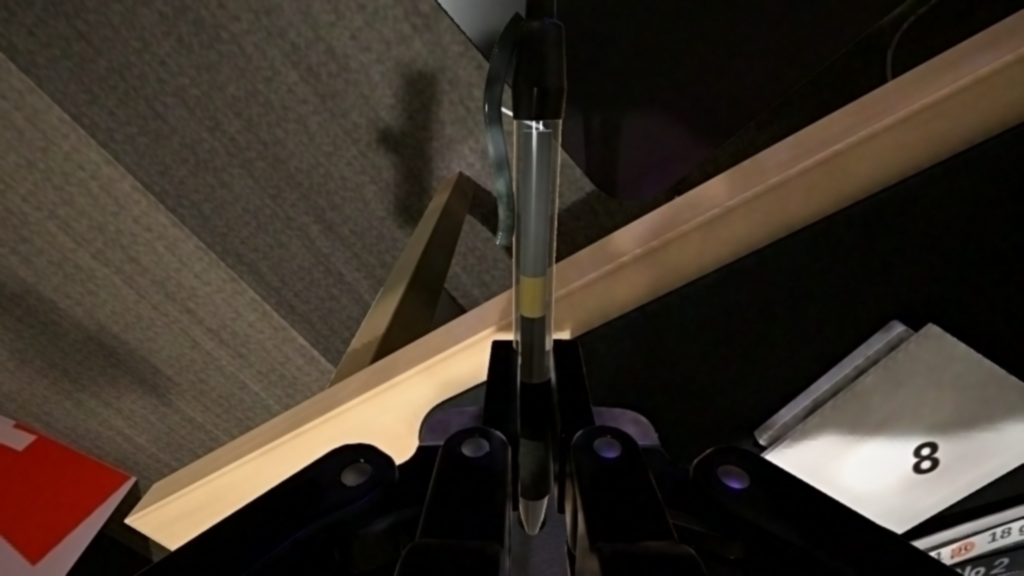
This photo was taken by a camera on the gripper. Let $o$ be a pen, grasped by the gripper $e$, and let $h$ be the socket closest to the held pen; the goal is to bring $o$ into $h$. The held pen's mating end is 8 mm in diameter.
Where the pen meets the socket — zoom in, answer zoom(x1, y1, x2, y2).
zoom(430, 396, 610, 576)
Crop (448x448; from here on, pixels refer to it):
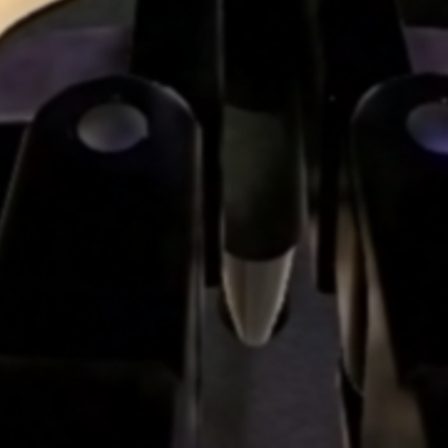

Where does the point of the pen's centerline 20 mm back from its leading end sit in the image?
(256, 206)

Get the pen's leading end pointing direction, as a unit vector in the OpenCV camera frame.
[0.01, 0.93, 0.37]

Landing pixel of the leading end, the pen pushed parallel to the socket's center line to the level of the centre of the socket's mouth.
(253, 367)

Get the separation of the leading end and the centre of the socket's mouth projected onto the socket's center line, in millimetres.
7

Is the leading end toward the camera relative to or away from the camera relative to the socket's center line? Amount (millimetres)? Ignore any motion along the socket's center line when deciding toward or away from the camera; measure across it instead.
8 mm toward

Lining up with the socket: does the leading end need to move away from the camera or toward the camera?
Away

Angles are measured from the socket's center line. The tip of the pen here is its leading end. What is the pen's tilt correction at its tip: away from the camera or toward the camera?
The tip needs 8° away from the camera.

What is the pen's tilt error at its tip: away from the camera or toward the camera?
The tip is off by 8° toward the camera.

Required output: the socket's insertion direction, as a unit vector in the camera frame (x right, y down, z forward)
[0.01, 0.87, 0.49]

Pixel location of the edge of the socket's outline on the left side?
(216, 302)

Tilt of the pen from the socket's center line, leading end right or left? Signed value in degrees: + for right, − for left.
0

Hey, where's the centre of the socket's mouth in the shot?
(253, 304)

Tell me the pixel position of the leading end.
(254, 333)

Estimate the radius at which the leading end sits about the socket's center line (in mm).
8
